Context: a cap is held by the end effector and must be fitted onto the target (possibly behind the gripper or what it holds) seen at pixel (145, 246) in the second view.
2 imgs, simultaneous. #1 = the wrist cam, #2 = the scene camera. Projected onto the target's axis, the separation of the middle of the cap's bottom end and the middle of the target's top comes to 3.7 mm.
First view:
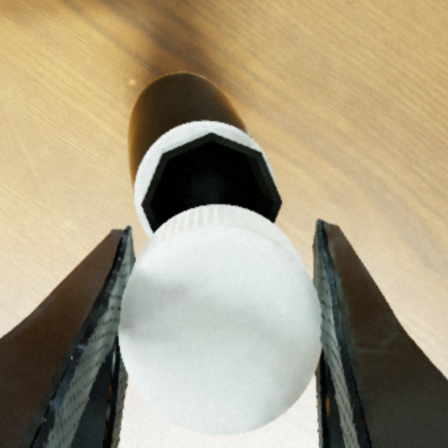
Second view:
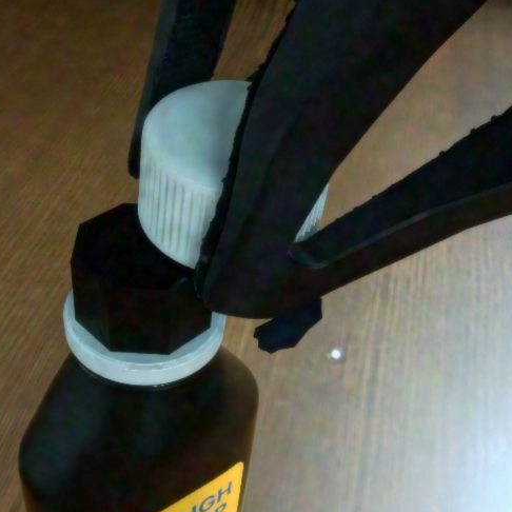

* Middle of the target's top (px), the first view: [212, 203]
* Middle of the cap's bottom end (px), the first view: [218, 295]
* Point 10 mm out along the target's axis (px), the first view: [218, 213]
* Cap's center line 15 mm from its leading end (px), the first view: [220, 327]
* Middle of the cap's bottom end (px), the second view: [228, 210]
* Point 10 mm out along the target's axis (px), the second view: [146, 196]
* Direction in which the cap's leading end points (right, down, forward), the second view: [-0.07, 0.67, 0.74]
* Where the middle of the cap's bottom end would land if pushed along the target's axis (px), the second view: [227, 227]
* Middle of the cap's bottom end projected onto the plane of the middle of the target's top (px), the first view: [216, 288]
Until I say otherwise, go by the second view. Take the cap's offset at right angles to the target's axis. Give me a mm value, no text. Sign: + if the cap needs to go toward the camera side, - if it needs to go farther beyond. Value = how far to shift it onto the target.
6
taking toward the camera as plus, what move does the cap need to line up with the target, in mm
+6 mm
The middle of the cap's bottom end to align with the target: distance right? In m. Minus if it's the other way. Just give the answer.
-0.014
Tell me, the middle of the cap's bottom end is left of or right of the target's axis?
Right
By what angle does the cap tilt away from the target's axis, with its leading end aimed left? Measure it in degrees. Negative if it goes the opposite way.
1
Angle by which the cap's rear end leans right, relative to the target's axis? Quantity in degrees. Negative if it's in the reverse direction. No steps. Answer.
1
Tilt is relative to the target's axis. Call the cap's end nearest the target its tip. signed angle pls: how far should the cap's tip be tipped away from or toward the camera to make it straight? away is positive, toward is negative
-5°
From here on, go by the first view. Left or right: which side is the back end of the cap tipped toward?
Left
